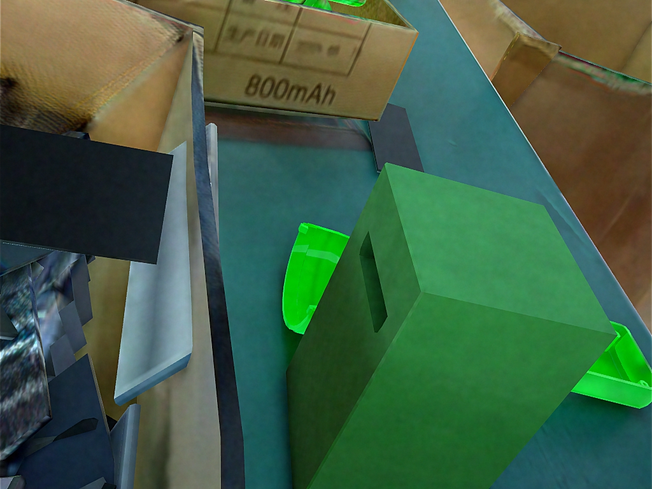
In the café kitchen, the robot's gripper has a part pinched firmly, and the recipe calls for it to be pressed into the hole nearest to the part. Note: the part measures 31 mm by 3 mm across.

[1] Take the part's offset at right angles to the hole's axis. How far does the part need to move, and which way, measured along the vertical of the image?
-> 6 mm toward the bottom
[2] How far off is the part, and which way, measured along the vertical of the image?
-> 6 mm toward the top
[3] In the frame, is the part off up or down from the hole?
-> up
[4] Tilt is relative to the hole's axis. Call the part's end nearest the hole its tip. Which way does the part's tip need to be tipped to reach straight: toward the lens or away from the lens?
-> Away from the lens, by 3°.
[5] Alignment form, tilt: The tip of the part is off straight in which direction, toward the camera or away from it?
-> The tip is off straight by 3° toward the camera.
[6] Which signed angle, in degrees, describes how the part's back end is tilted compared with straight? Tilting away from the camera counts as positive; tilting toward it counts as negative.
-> +3°
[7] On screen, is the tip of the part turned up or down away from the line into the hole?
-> up
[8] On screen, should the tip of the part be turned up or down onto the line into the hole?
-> down
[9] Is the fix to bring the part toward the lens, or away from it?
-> Away from the lens, 5 mm.
